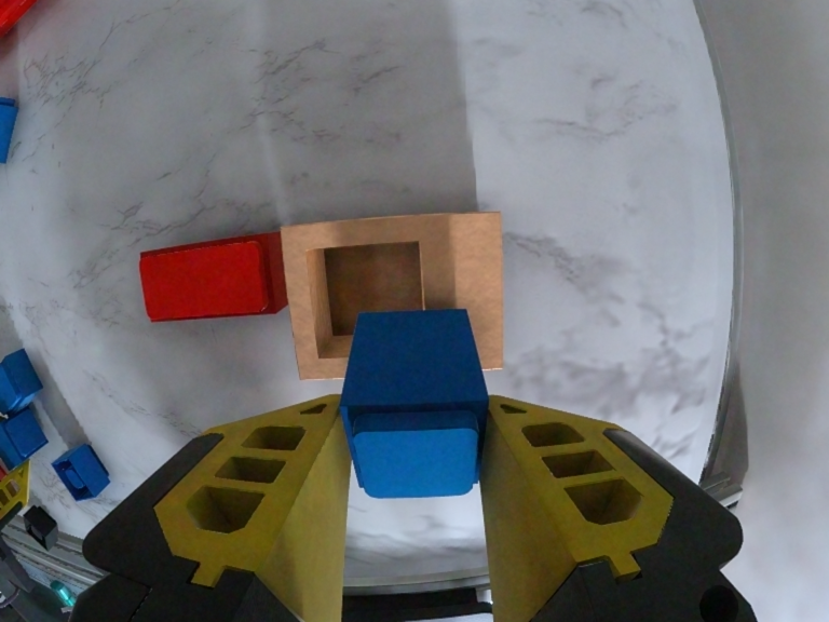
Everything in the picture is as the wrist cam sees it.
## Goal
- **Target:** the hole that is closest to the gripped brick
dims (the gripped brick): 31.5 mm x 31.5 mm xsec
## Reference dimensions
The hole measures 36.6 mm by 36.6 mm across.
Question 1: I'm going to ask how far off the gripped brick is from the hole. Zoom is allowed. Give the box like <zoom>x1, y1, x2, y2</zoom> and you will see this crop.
<zoom>180, 120, 600, 540</zoom>
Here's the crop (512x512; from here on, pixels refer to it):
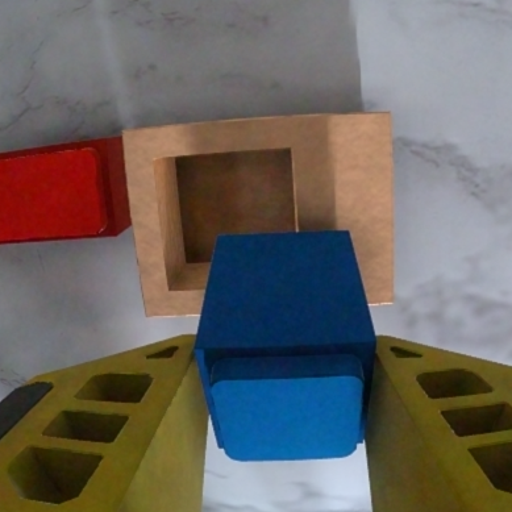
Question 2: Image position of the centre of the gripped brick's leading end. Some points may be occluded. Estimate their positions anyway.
(285, 285)
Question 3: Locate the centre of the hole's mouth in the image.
(227, 222)
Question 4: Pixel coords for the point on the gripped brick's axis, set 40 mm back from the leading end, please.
(288, 411)
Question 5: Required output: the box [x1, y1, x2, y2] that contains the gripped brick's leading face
[216, 229, 349, 333]
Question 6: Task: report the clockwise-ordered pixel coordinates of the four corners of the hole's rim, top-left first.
(152, 158), (293, 147), (301, 284), (168, 291)
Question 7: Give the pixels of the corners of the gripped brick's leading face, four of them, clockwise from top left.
(216, 234), (349, 229), (345, 329), (230, 333)
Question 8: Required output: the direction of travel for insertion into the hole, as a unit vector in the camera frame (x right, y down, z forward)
[-0.01, -0.23, 0.97]
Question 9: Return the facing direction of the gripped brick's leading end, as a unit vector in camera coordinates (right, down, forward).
[-0.01, -0.50, 0.86]
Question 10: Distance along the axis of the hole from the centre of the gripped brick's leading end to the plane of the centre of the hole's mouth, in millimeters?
Can't tell exactly from nearly end-on: about 0 to 9 mm. A side view would settle it.
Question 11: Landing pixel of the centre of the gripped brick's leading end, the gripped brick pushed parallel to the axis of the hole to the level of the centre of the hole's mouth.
(285, 276)
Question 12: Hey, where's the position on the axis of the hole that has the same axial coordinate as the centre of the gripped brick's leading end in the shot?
(224, 228)
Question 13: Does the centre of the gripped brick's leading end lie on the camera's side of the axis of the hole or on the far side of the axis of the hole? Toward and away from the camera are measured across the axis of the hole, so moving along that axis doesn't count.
far side
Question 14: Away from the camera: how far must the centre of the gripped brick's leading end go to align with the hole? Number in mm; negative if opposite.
-12.0
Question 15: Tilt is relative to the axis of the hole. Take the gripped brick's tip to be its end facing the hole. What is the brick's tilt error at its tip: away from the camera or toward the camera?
The tip is off by 16° toward the camera.
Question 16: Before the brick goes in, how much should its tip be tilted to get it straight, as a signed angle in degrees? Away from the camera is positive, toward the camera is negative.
+16°
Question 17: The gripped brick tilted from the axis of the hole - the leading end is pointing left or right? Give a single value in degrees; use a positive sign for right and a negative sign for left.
-3
